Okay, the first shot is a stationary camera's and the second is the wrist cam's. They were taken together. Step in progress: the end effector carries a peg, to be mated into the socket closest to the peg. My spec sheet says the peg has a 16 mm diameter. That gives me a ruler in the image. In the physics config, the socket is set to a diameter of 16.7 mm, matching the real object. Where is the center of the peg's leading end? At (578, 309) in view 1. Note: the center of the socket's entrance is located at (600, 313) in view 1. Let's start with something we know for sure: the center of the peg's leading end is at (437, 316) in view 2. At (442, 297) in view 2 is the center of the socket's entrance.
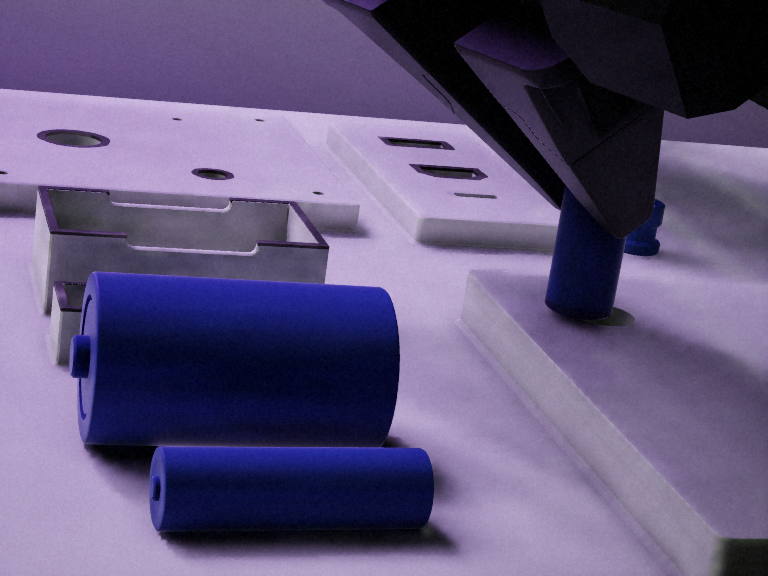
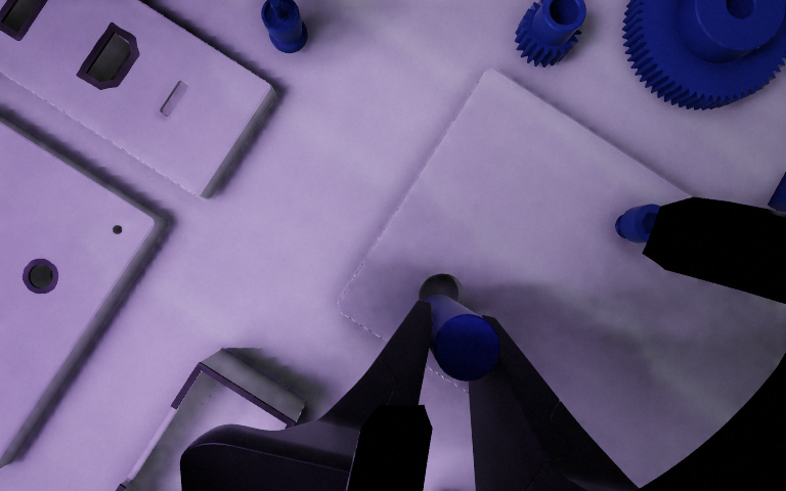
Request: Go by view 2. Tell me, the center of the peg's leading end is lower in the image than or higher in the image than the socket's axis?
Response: Lower

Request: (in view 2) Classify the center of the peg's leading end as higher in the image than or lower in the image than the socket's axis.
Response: Lower

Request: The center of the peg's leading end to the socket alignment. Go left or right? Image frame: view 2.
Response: Right

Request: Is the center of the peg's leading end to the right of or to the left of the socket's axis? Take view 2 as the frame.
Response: Left
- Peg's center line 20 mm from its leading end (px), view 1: (592, 228)
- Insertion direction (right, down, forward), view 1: [-0.13, 0.95, 0.30]
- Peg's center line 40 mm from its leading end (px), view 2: (460, 340)
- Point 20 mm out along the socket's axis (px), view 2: (451, 303)
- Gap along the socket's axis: 2 mm
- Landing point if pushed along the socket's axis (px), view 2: (437, 315)
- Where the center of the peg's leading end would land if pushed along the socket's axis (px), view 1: (576, 315)

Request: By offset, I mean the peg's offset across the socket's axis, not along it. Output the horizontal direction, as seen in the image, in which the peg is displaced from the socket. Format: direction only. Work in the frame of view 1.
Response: left

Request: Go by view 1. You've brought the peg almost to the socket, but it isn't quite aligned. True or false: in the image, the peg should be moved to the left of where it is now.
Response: False
